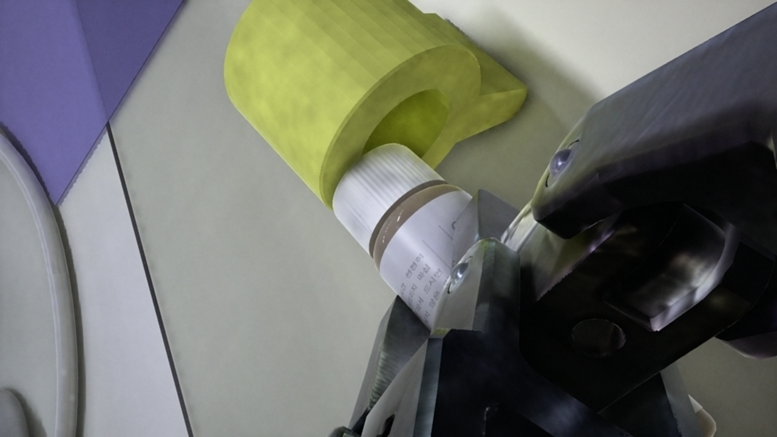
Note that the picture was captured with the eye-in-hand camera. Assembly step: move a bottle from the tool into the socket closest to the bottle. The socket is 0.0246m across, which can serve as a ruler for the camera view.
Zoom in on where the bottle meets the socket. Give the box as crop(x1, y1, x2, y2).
crop(200, 0, 520, 320)
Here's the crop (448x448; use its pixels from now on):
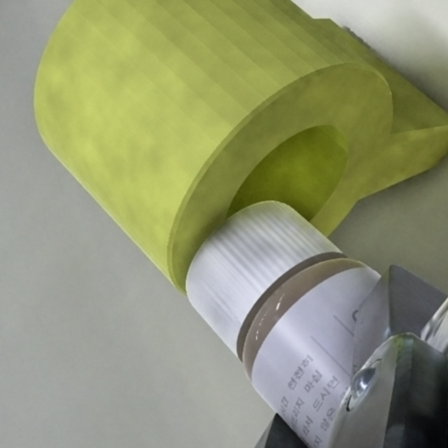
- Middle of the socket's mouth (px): (287, 192)
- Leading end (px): (240, 255)
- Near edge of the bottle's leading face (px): (210, 229)
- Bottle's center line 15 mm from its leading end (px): (303, 318)
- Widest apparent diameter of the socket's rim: 163 px
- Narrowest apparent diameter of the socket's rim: 77 px
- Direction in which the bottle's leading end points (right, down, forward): [-0.61, -0.63, 0.48]
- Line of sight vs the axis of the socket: 62°
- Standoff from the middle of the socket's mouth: 1.7 mm
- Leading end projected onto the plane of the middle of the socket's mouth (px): (233, 248)
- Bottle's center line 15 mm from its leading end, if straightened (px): (305, 321)
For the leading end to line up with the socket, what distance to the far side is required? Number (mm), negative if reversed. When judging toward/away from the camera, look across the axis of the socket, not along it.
0.2
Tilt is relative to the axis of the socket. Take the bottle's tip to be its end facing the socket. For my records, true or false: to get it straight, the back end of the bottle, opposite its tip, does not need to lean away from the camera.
False
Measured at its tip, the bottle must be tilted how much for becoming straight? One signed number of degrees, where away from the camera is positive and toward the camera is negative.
-4°
